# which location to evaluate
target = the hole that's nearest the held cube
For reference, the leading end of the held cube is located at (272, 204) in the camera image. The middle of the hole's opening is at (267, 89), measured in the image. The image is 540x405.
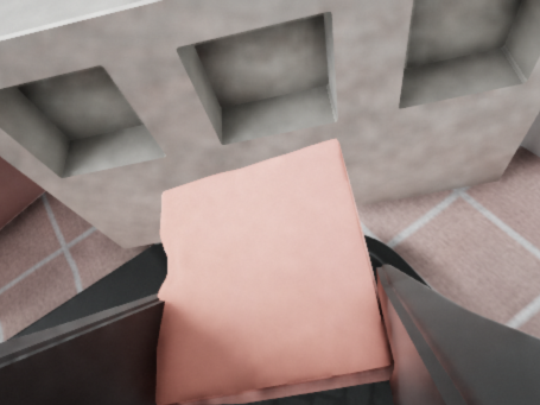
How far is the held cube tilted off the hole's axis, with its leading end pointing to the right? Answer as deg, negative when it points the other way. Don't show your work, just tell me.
-1

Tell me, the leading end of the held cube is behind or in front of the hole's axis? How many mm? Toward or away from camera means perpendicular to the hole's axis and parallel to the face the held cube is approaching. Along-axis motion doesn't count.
in front, 0.2 mm

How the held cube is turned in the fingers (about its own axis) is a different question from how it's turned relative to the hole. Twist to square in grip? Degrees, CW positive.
+4°

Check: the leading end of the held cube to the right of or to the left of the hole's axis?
left

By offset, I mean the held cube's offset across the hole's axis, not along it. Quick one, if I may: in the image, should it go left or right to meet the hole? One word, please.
right

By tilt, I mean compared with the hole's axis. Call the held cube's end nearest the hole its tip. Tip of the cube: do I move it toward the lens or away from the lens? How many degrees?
Away from the lens, 2°

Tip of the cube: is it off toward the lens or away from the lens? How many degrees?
Toward the lens, 2°

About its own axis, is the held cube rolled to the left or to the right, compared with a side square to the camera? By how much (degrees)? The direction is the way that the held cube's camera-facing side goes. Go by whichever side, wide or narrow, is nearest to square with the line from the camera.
left, 15 deg

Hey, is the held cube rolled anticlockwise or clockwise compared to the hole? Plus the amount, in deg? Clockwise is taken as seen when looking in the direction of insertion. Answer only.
anticlockwise, 8 deg

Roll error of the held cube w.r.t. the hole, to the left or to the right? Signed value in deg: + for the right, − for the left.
-8

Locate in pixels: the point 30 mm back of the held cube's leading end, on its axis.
(292, 350)

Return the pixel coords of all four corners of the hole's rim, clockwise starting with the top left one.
(174, 47), (331, 10), (338, 121), (222, 145)

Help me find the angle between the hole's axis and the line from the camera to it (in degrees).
40 deg

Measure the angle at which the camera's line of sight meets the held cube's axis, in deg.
59 deg

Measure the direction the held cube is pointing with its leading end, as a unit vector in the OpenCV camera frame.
[-0.13, -0.88, 0.45]

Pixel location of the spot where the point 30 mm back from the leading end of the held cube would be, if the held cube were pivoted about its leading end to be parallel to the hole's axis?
(287, 349)

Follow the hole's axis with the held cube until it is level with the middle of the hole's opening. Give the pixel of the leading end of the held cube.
(260, 89)
